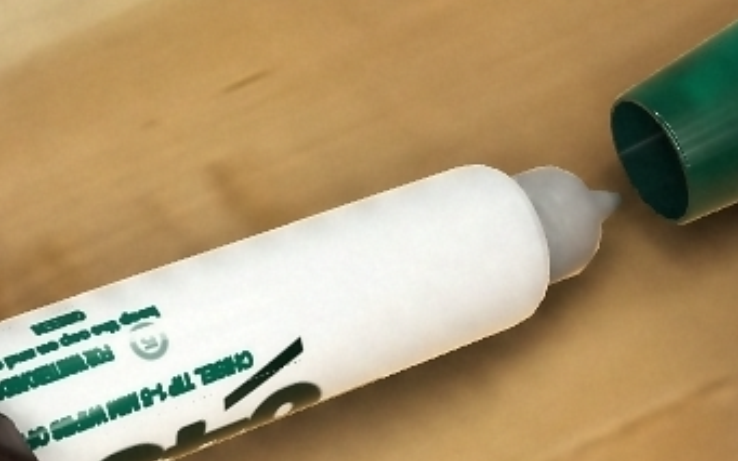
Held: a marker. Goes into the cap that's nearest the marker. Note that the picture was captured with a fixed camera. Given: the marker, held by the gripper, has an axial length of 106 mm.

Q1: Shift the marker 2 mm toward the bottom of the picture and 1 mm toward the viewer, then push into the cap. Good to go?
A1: No. That move goes the wrong way. Tilt the marker's tail end 6° toward the bottom of the picture and 13° away from the viewer, pivoting on its leading end. Move the marker 2 mm toward the top of the picture and 1 mm toward the viewer. Then guide it straight in.
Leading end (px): (617, 198)
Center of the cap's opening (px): (649, 160)
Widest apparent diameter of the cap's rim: 130 px
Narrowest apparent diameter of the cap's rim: 53 px
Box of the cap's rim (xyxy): [612, 101, 688, 219]
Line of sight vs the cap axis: 67°
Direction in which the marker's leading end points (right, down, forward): [0.86, -0.34, 0.39]
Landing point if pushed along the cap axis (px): (653, 179)
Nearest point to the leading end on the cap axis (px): (613, 179)
